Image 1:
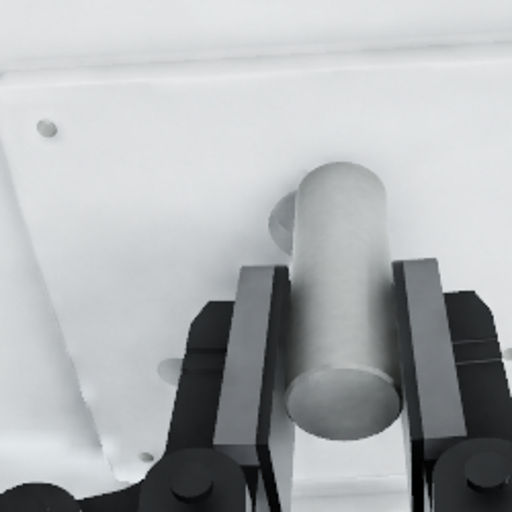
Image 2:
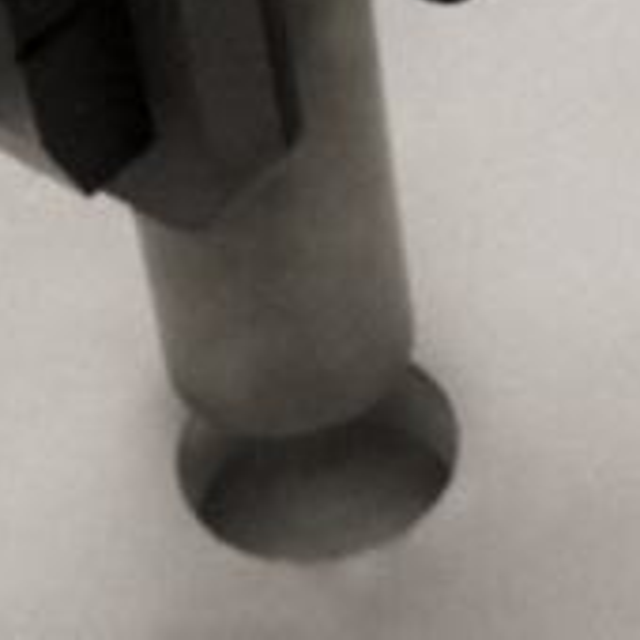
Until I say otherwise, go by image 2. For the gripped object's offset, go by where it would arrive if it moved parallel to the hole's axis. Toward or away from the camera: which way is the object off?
Away from the camera

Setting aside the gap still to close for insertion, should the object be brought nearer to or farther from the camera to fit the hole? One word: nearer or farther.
nearer

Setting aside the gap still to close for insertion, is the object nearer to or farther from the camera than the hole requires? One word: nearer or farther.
farther

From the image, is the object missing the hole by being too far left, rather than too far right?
Yes

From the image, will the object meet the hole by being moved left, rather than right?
No
